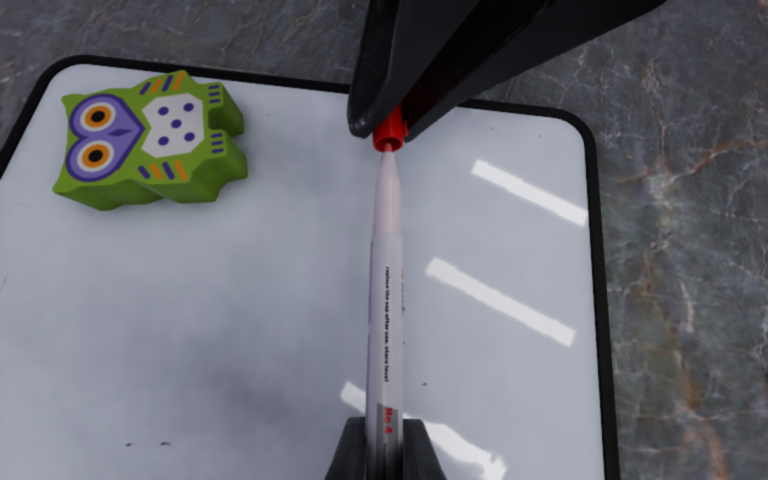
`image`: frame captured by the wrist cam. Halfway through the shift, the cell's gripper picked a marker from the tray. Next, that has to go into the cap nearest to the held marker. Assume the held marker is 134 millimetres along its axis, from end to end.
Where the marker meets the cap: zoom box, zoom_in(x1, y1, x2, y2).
zoom_in(320, 90, 450, 220)
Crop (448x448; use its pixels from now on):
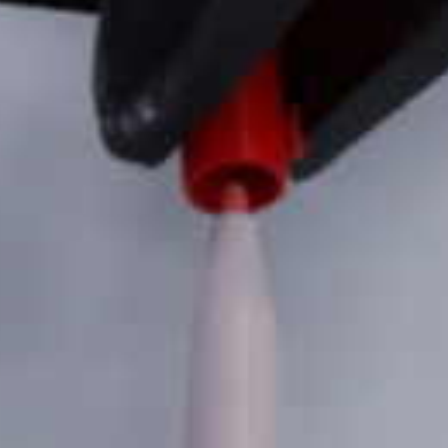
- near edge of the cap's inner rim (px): (233, 163)
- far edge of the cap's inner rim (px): (237, 212)
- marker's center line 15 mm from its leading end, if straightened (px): (246, 325)
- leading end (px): (235, 184)
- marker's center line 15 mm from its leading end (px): (233, 325)
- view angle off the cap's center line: 58.2°
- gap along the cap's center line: 0.9 mm
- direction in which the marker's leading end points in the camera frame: [0.02, -0.97, 0.25]
